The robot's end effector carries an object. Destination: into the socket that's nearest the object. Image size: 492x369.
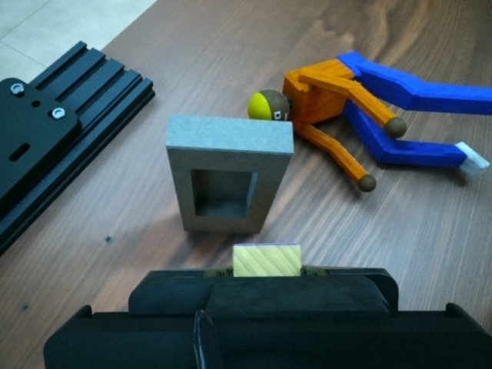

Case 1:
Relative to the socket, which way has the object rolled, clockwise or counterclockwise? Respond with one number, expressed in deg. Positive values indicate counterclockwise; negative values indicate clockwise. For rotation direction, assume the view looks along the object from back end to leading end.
+10
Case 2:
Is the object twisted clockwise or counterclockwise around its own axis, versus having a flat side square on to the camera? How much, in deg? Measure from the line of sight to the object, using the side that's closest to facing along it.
1 degree counterclockwise
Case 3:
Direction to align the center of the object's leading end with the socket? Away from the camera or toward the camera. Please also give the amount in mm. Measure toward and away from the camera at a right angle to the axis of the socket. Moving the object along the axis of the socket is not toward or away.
8 mm toward
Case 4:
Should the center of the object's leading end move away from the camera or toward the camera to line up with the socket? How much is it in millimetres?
8 mm toward
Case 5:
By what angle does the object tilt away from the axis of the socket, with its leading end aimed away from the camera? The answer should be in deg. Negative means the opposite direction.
-1
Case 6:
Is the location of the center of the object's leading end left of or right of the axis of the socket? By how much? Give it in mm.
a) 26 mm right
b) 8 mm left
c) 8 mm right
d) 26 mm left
a
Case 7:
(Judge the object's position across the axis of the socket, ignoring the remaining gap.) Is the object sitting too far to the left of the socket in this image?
No
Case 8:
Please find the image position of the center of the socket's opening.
(222, 197)
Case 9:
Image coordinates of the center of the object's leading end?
(268, 258)
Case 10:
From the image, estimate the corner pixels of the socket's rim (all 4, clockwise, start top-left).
(190, 168), (258, 172), (246, 218), (195, 215)
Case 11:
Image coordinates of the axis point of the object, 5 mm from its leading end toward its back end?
(268, 268)
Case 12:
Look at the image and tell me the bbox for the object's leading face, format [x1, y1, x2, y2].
[232, 242, 300, 270]
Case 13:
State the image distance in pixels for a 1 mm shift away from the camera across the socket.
0.7
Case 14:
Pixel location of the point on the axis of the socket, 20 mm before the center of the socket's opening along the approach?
(221, 231)
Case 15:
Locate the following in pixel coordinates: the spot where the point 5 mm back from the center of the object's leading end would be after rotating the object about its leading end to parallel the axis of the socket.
(268, 268)
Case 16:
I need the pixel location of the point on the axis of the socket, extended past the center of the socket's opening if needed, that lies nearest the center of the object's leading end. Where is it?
(220, 254)
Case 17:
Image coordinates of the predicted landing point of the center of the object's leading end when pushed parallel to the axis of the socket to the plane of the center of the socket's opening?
(267, 203)
